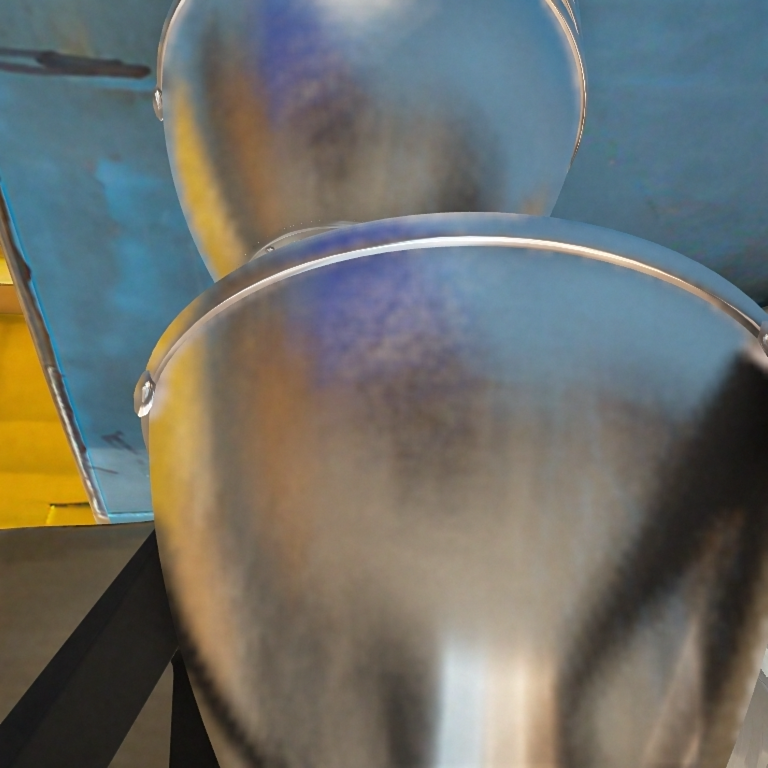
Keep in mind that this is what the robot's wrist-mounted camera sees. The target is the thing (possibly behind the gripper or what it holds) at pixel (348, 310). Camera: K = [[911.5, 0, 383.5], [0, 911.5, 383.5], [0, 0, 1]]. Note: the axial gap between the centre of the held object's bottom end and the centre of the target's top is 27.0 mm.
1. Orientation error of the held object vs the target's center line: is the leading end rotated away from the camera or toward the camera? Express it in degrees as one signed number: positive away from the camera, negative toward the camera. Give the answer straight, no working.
-0.5

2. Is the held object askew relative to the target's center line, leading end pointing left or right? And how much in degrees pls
Left, 0.9 degrees

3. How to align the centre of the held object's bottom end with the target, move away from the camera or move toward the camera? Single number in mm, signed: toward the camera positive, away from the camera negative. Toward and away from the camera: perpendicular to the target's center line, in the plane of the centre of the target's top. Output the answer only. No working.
-8.6

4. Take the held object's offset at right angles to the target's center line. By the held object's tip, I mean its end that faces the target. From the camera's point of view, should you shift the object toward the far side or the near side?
The far side
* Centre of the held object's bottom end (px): (462, 447)
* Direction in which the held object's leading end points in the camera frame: [0.05, -0.80, 0.60]
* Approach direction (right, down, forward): [0.06, -0.79, 0.61]
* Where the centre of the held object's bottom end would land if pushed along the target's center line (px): (465, 274)
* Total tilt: 1.0 degrees
